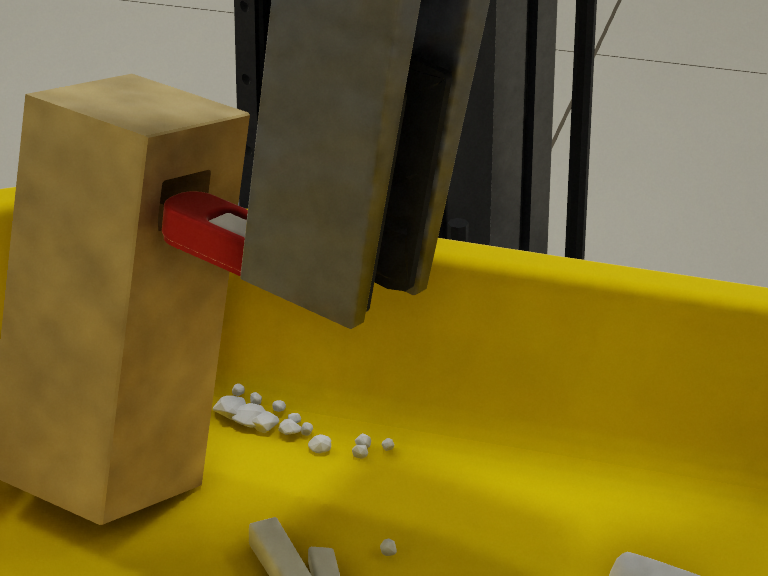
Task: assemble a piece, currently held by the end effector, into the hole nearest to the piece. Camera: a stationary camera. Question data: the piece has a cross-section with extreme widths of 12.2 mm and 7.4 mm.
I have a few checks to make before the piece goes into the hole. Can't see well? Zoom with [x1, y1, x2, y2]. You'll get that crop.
[60, 110, 290, 340]
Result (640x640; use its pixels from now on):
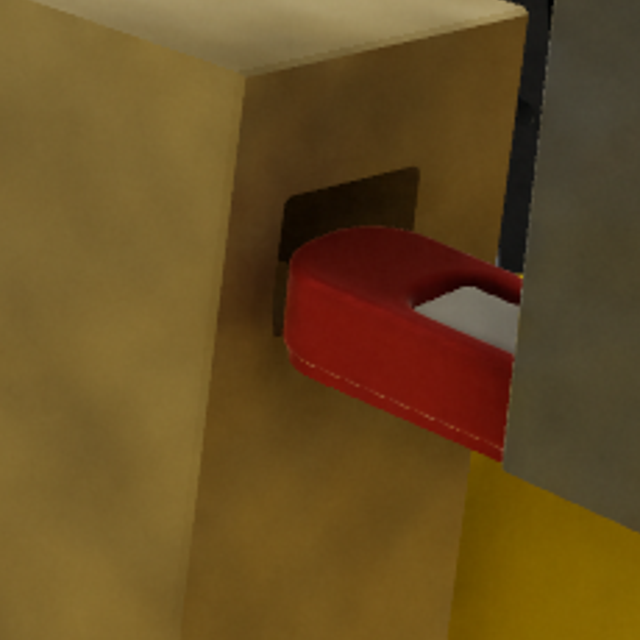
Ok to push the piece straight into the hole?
No. Swing the piece's back end 3° up in the image, pivoting on its leading end. Twist it 7° clockwise, as seen from its back end. Shift the piece 2.9 mm up in the image and 5.8 mm away from the camera. Then push it straight in.
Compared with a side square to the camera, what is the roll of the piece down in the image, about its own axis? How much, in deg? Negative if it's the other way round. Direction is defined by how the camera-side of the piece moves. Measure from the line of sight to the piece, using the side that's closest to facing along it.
30
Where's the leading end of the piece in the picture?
[312, 282]
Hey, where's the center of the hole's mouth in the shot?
[345, 250]
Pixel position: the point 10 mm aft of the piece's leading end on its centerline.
[425, 332]
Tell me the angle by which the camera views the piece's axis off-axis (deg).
56°
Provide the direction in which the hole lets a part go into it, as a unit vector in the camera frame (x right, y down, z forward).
[-0.81, -0.30, 0.51]
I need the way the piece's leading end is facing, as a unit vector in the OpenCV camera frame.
[-0.81, -0.35, 0.48]
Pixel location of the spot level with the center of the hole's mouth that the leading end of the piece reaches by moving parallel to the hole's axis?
[285, 273]
